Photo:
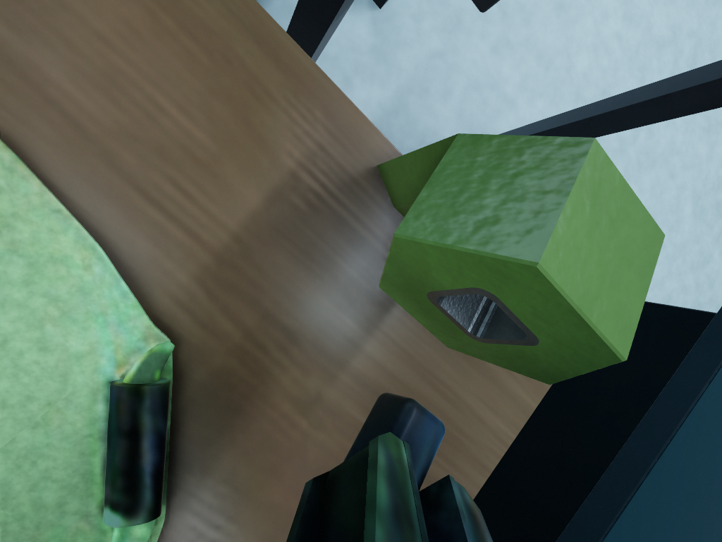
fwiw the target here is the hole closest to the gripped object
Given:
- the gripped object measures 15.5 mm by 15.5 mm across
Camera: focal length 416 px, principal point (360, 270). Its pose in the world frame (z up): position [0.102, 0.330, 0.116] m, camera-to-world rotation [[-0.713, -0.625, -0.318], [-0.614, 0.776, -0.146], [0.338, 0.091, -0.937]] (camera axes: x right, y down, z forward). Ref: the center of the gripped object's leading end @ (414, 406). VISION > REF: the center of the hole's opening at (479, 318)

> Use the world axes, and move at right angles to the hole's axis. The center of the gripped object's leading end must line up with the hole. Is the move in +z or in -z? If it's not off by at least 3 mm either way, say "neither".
+z
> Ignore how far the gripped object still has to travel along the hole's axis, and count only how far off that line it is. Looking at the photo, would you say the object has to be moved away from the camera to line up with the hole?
No
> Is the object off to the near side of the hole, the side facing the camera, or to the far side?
far
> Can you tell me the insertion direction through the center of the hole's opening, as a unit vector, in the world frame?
[0.00, -0.97, -0.26]
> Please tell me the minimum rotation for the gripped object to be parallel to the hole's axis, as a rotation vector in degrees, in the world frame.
[-1, 0, 0]
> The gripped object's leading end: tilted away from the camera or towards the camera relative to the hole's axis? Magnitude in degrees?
0.8° away
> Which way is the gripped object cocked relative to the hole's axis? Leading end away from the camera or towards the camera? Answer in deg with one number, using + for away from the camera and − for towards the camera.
0.8
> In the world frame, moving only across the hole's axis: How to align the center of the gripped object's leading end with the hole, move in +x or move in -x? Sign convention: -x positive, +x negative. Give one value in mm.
-2.1
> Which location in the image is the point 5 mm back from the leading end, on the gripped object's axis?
(406, 423)
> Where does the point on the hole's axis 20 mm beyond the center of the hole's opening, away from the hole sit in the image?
(447, 384)
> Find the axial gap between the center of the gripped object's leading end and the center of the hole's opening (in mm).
26.9
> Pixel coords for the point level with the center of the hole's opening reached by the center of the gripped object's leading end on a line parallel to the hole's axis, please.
(457, 322)
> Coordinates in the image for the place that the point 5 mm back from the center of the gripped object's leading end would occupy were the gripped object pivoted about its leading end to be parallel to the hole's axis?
(406, 423)
